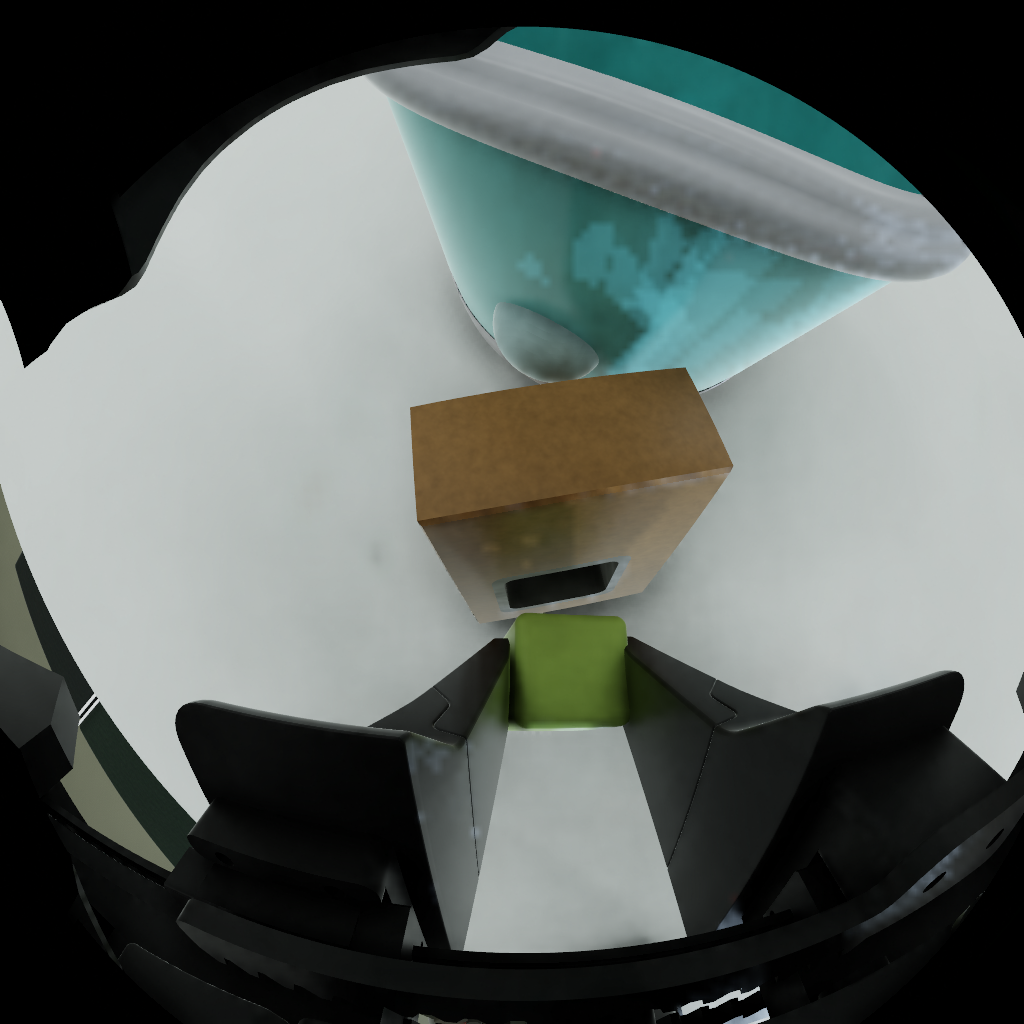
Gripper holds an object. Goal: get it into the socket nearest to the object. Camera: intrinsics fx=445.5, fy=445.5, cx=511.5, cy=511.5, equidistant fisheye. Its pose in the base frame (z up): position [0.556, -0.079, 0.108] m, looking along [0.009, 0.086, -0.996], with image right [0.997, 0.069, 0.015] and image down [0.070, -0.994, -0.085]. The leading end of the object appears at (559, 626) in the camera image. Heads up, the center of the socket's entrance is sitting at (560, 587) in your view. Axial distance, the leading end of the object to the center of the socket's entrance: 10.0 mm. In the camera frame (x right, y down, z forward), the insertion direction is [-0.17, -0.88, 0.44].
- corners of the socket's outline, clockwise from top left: (503, 581), (620, 559), (604, 591), (510, 609)
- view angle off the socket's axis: 75°
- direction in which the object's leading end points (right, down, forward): [0.01, -0.87, 0.49]
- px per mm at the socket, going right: 3.9
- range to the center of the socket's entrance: 11.6 cm
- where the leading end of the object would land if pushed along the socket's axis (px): (552, 589)
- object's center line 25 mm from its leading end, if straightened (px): (579, 722)

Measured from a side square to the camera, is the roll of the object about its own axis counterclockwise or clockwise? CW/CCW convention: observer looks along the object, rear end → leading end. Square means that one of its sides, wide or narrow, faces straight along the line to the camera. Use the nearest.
clockwise

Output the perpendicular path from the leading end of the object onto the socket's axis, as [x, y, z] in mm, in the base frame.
[2.0, 0.6, 0.2]

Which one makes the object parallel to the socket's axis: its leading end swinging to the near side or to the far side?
near side

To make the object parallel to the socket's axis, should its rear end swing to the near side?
no

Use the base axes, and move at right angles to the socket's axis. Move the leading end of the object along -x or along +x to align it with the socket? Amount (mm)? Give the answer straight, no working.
+x, 2.0 mm

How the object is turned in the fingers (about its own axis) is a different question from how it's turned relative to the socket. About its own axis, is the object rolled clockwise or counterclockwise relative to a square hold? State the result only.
clockwise

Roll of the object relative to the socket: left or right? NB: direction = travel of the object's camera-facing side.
right

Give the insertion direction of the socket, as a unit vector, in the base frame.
[-0.22, 0.90, -0.37]

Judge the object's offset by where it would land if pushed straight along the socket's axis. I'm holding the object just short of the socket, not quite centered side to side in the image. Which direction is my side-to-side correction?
Rightward.

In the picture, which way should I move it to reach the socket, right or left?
right

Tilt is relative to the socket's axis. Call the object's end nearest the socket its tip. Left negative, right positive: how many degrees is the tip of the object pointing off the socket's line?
10°
